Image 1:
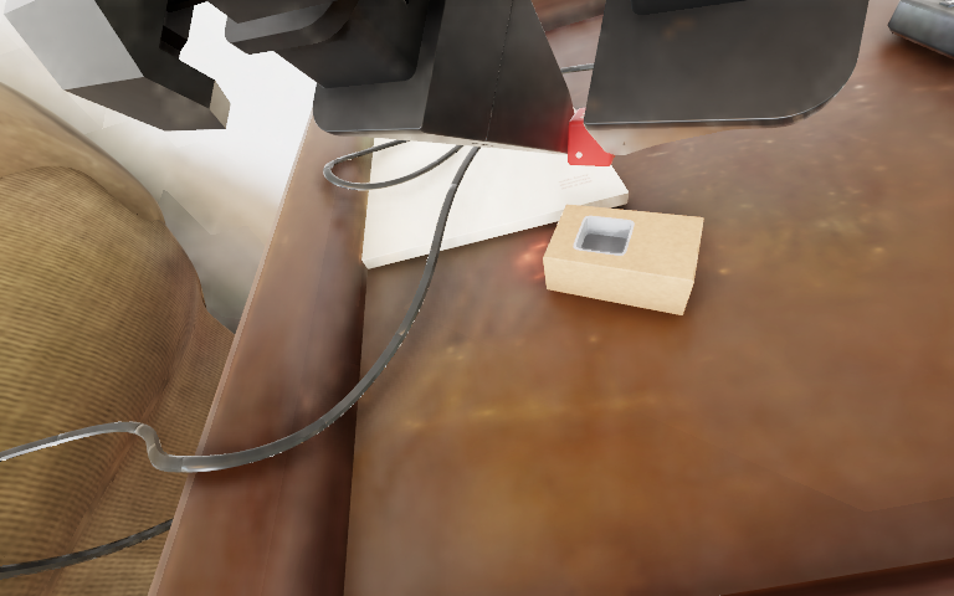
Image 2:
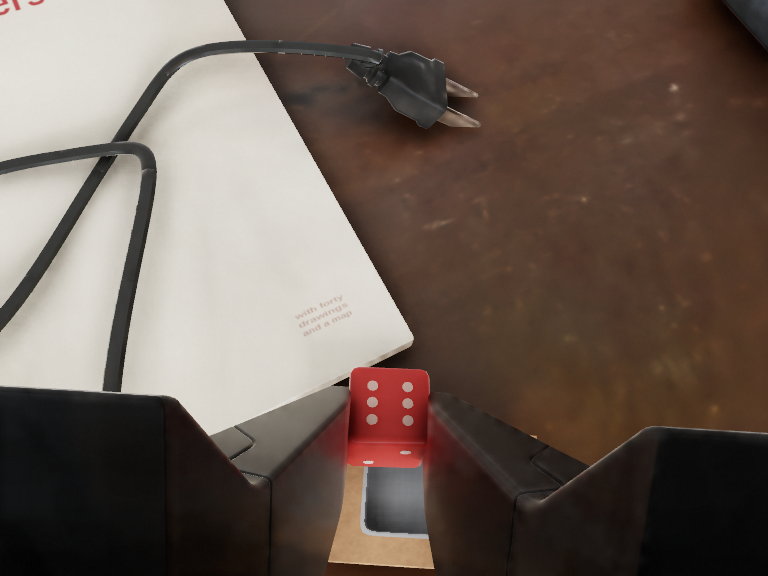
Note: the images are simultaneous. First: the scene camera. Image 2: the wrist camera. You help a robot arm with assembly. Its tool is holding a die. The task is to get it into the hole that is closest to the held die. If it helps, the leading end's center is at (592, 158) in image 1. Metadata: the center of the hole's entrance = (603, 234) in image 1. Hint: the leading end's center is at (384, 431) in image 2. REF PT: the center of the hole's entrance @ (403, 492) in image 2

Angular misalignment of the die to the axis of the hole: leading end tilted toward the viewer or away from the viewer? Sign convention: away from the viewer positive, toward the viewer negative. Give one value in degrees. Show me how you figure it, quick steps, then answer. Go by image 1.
If it were straight, the die would be seen about 56° from end-on
It's seen about 67° from end-on
Its rear end leans 67 - 56 = 11° away from the viewer, so its leading end points toward the viewer
Answer: -11
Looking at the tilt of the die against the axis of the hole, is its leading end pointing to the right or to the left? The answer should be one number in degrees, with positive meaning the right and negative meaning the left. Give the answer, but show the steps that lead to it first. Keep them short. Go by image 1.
Leading end at (592, 158)
10 mm back along its center line: (594, 127)
If it were straight, that would be at (593, 130)
The difference has a component of 1.4 px to the right
At about 3.37 px/mm, that's 1.4 / 3.37 = 0.4 mm
Its rear end leans asin(0.4 / 10) = 2° that way, so its leading end points to the left
Answer: -2
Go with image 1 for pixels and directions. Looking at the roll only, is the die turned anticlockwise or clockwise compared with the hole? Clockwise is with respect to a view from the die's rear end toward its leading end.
Anticlockwise
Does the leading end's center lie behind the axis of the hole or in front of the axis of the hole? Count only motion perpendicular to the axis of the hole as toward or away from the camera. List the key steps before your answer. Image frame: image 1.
Leading end at (592, 158), hole at (603, 234)
Gap along the axis ≈ 24.8 mm
Pushed straight in, it lands at (591, 216)
Its miss has a component of 18.9 px away from the viewer
Scale that way ≈ 1.86 px/mm
Offset = 18.9 / 1.86 = 10.2 mm
Answer: Behind
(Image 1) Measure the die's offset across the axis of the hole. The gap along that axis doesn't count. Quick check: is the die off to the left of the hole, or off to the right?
It's off to the left.
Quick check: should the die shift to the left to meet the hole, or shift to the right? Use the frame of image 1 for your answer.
It should shift to the right.
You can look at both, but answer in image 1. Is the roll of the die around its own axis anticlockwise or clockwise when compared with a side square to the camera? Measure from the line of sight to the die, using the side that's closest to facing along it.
Clockwise
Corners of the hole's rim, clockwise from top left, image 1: (586, 216), (632, 221), (623, 254), (574, 247)
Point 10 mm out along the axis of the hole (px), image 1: (604, 213)
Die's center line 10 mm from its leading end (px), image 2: (388, 411)
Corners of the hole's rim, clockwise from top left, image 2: (369, 451), (441, 456), (439, 535), (363, 530)
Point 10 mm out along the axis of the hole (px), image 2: (408, 489)
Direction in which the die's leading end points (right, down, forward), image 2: [-0.07, 0.55, 0.83]
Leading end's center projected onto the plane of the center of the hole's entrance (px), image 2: (377, 448)
